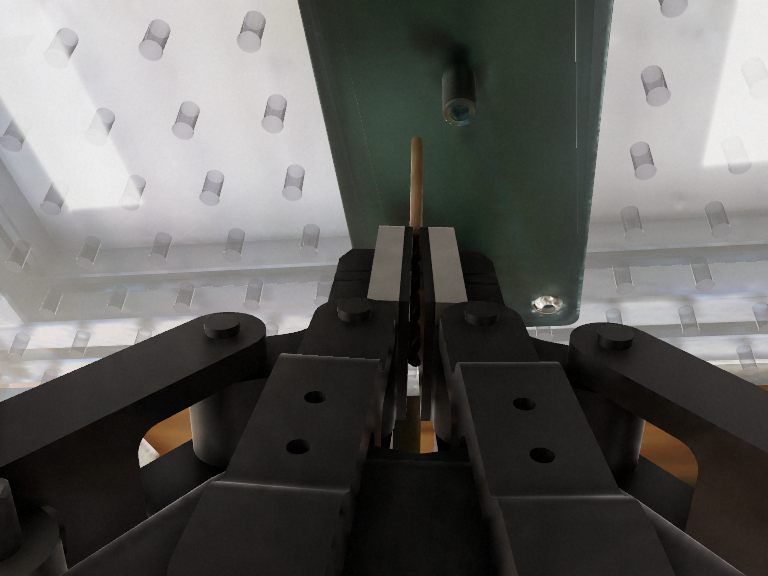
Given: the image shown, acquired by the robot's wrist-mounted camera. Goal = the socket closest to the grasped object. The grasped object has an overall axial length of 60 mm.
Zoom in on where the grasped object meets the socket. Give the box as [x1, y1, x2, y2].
[310, 40, 500, 230]
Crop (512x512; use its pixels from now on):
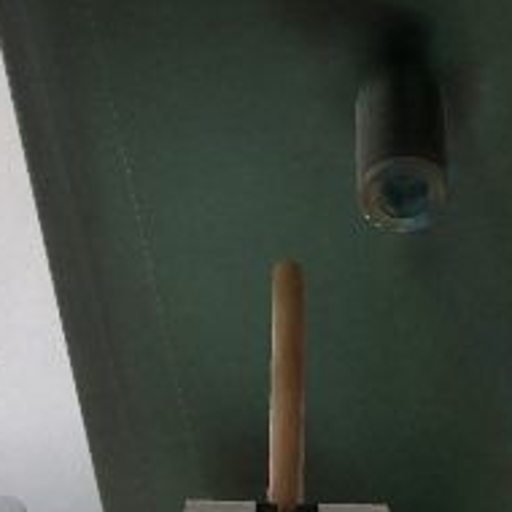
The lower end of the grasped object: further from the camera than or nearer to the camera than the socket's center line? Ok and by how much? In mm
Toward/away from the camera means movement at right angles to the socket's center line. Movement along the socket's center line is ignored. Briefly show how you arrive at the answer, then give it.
Leading end at [288, 269], socket at [404, 197]
Gap along the axis ≈ 11.9 mm
Pushed straight in, it lands at [291, 181]
Its miss has a component of 18.5 px nearer to the camera
Scale that way ≈ 9.56 px/mm
Offset = 18.5 / 9.56 = 1.9 mm
Final answer: nearer, 1.9 mm
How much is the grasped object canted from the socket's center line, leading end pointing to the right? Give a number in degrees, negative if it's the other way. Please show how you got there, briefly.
Leading end at [288, 269]
20 mm back along its center line: [286, 440]
If it were straight, that would be at [284, 438]
The difference has a component of 1.6 px to the right
At about 13.18 px/mm, that's 1.6 / 13.18 = 0.1 mm
Its rear end leans asin(0.1 / 20) = 0° that way
Final answer: 0
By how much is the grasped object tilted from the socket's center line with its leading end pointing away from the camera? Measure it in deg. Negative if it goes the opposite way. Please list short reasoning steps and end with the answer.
Leading end at [288, 269]
20 mm back along its center line: [286, 440]
If it were straight, that would be at [284, 438]
The difference has a component of 2.4 px further from the camera
At about 9.63 px/mm, that's 2.4 / 9.63 = 0.2 mm
Its rear end leans asin(0.2 / 20) = 1° that way, so its leading end points nearer to the camera
Final answer: -1
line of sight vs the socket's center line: 37°
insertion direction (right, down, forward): [0.04, -0.76, 0.65]
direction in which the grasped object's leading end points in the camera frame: [0.04, -0.77, 0.64]
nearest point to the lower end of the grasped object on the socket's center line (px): [407, 286]
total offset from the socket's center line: 9.9 mm
